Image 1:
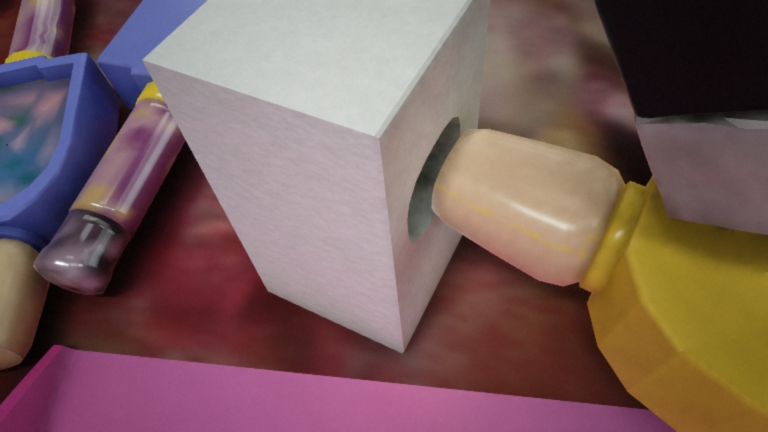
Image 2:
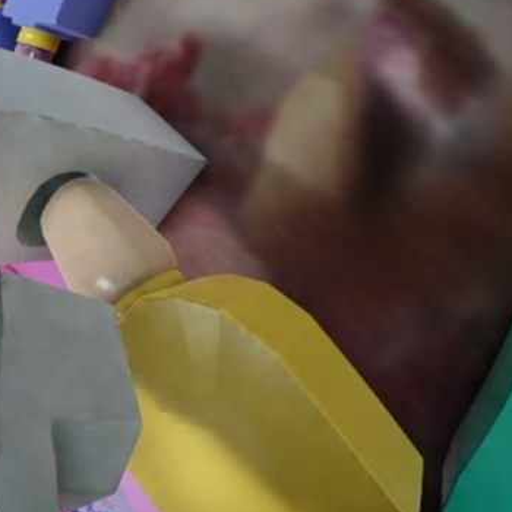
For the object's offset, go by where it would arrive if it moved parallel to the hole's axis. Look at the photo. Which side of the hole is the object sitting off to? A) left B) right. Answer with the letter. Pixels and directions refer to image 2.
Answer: B
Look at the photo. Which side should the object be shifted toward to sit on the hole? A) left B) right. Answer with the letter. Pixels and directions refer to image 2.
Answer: A
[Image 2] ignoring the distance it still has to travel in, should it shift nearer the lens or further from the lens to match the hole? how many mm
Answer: further from the lens, 2 mm
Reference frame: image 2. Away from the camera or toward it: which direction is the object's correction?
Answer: Away from the camera.
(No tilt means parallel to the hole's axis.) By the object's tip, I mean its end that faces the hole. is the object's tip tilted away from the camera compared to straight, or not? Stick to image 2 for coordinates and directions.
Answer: no
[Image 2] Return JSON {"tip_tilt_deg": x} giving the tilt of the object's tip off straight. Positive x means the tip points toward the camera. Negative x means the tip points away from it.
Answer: {"tip_tilt_deg": 4}
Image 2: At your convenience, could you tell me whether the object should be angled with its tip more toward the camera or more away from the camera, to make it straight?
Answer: Away
